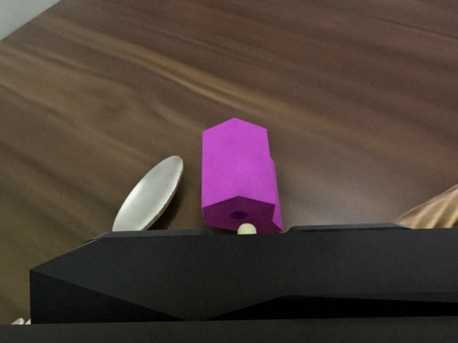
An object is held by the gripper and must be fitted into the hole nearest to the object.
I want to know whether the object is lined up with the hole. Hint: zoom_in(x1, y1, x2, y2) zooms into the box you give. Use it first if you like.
zoom_in(200, 170, 300, 270)
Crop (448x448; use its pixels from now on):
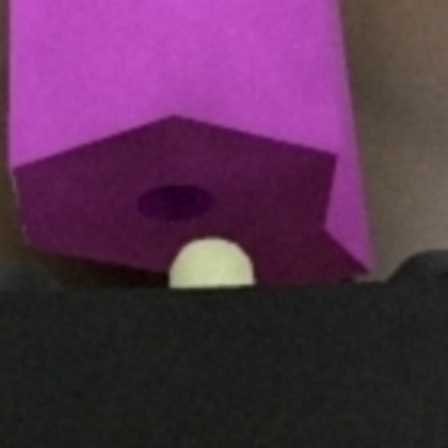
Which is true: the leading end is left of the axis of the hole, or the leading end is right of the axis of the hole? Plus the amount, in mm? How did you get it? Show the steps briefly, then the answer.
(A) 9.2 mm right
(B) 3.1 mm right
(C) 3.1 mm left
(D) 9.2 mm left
Leading end at [210, 250], hole at [175, 203]
Gap along the axis ≈ 9.2 mm
Pushed straight in, it lands at [204, 159]
Its miss has a component of 31.9 px right
Scale that way ≈ 10.45 px/mm
Offset = 31.9 / 10.45 = 3.1 mm
Answer: B
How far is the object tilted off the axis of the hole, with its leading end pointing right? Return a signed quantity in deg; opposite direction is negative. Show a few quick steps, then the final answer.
Leading end at [210, 250]
10 mm back along its center line: [214, 351]
If it were straight, that would be at [218, 357]
The difference has a component of 2.9 px left
At about 11.66 px/mm, that's 2.9 / 11.66 = 0.2 mm
Its back end leans asin(0.2 / 10) = 1° that way, so its leading end points right
Answer: +1
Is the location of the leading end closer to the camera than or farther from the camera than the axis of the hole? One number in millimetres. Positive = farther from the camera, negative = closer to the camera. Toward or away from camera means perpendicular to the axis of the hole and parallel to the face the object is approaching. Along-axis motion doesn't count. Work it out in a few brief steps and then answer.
Leading end at [210, 250], hole at [175, 203]
Gap along the axis ≈ 9.2 mm
Pushed straight in, it lands at [204, 159]
Its miss has a component of 41.4 px closer to the camera
Scale that way ≈ 4.75 px/mm
Offset = 41.4 / 4.75 = 8.7 mm
Answer: -8.7
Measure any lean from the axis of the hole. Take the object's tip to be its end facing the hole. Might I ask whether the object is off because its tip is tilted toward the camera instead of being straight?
No
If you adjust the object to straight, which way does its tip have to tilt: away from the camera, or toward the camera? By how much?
Toward the camera, 7 degrees
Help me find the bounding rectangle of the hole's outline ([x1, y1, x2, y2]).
[135, 184, 215, 220]
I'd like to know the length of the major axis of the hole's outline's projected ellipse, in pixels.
80 px
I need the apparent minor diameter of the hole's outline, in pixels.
35 px
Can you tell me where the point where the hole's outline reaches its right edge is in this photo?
[216, 200]
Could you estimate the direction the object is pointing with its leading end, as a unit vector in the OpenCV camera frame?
[0.00, -0.76, 0.65]
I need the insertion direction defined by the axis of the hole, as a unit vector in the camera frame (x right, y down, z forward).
[-0.03, -0.83, 0.55]
